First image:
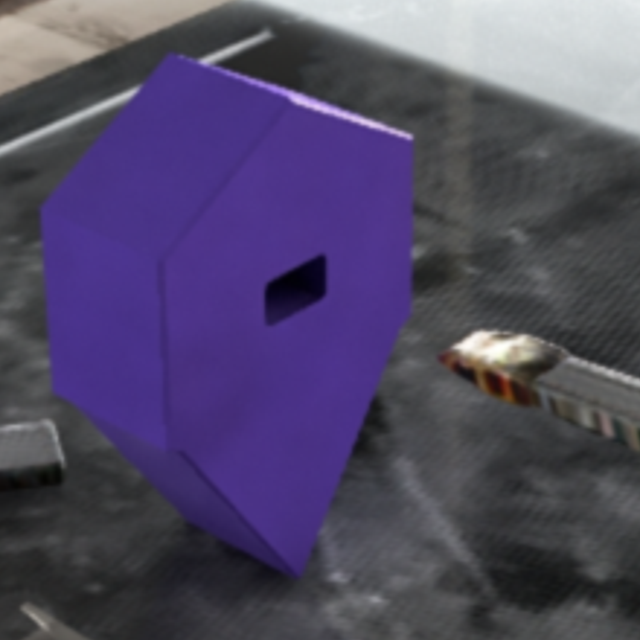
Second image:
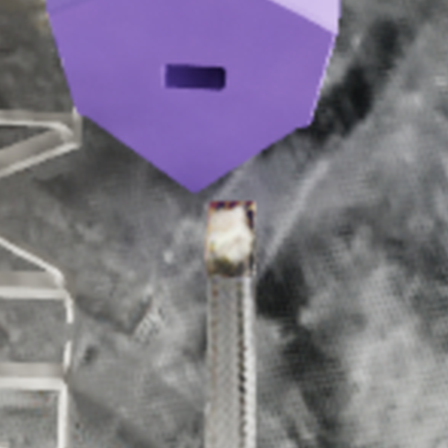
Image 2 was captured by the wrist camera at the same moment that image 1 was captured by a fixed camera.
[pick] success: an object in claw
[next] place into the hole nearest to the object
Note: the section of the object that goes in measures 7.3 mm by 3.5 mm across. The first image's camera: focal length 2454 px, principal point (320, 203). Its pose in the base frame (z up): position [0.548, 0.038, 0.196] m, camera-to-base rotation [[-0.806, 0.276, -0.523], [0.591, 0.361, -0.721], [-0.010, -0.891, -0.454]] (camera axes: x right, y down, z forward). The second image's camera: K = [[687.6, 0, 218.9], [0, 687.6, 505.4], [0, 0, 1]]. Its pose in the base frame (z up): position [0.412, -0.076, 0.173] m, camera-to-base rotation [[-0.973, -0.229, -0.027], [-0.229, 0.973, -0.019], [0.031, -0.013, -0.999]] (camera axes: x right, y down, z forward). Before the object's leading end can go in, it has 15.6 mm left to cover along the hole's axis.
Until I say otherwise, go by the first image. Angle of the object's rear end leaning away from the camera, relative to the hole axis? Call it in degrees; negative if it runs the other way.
+1

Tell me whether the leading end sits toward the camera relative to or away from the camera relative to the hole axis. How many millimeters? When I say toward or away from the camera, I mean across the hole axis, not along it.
6.3 mm away

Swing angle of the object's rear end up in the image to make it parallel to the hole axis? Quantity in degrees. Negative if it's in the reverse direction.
-2

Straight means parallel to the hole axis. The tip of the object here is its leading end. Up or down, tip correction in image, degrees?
Up 2°

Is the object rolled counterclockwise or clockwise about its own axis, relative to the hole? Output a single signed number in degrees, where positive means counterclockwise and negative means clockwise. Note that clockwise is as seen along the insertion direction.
+1
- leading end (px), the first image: (457, 345)
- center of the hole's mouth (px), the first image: (296, 290)
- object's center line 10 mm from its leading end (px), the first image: (541, 377)
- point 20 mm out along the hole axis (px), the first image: (453, 359)
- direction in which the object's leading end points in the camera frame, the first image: [-0.76, -0.27, 0.59]
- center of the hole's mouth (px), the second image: (193, 77)
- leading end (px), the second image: (231, 201)
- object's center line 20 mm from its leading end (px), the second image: (231, 342)
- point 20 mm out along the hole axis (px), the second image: (188, 222)
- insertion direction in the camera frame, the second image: [0.03, -1.00, 0.01]
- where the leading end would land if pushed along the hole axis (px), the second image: (234, 92)
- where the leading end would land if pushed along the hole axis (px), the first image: (336, 293)
